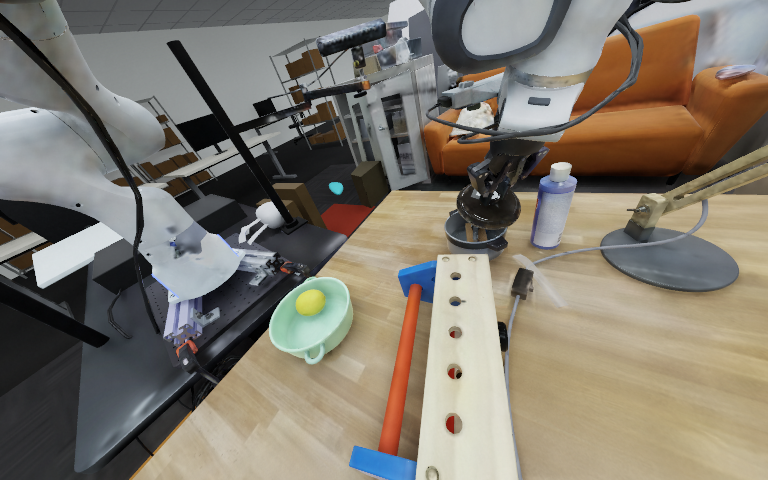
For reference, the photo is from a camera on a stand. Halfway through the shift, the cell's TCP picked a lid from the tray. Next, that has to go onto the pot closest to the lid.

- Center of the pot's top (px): (474, 223)
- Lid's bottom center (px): (487, 204)
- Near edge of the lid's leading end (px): (484, 229)
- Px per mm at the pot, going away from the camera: 0.3
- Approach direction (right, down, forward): [0.25, 0.76, 0.60]
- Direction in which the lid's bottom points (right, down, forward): [0.10, 0.50, 0.86]
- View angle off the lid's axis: 42°
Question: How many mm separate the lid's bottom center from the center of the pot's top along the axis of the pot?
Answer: Unclear at this size: roughly 0 to 37 mm. A closer look would help.
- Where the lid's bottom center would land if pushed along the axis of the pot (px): (487, 216)
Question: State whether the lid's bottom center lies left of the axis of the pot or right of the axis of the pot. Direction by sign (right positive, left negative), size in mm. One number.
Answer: +24.0
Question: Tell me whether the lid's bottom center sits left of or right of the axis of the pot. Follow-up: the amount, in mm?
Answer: Right, 24.0 mm
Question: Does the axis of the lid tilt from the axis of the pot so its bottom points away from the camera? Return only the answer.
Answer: Yes
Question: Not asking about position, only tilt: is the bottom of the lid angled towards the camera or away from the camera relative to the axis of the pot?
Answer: Away
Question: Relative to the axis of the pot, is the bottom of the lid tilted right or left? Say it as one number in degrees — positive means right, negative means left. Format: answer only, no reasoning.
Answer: -14
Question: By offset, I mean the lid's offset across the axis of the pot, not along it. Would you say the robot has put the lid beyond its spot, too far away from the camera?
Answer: Yes
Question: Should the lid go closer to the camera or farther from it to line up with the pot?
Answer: Closer
